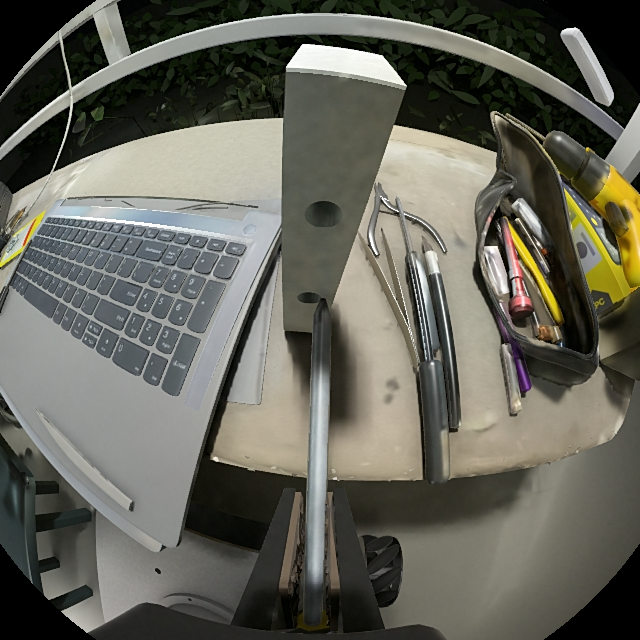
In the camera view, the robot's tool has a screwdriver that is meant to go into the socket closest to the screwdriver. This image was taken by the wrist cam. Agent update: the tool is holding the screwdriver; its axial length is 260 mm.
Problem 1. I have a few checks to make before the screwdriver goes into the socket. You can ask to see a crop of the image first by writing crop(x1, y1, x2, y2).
crop(270, 260, 370, 360)
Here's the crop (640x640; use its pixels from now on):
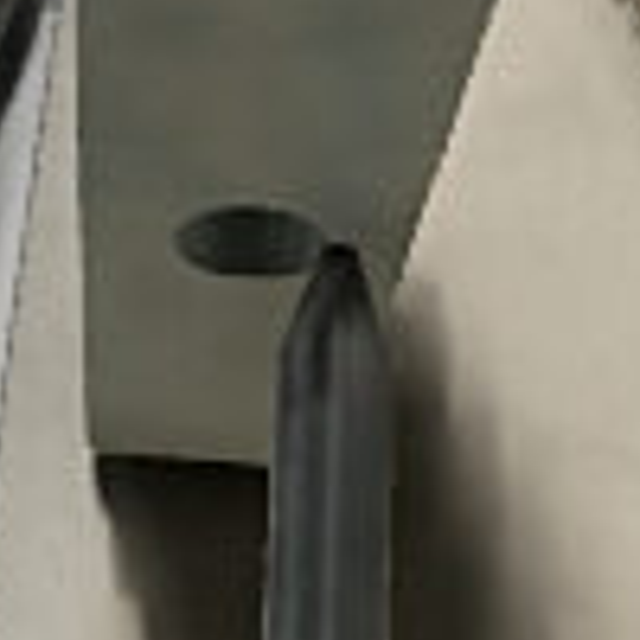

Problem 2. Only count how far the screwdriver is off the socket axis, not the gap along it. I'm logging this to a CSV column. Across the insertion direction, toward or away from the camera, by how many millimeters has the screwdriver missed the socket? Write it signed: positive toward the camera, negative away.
2.6

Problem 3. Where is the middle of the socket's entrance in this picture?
[250, 244]

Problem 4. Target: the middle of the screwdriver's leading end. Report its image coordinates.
[337, 241]

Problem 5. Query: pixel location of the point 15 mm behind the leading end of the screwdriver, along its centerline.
[331, 446]

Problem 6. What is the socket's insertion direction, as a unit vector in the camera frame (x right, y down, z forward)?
[0.04, -0.92, 0.39]

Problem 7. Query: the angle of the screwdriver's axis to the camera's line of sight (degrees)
62

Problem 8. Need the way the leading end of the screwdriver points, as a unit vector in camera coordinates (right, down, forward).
[0.03, -0.92, 0.39]

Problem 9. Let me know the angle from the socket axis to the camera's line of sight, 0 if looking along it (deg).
62

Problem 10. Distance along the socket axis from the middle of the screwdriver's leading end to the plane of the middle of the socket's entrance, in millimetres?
0.8 mm

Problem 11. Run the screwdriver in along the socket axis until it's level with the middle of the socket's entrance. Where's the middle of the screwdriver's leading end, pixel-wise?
[338, 231]

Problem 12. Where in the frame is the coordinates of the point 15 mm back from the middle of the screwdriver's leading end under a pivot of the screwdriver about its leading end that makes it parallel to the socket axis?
[329, 445]
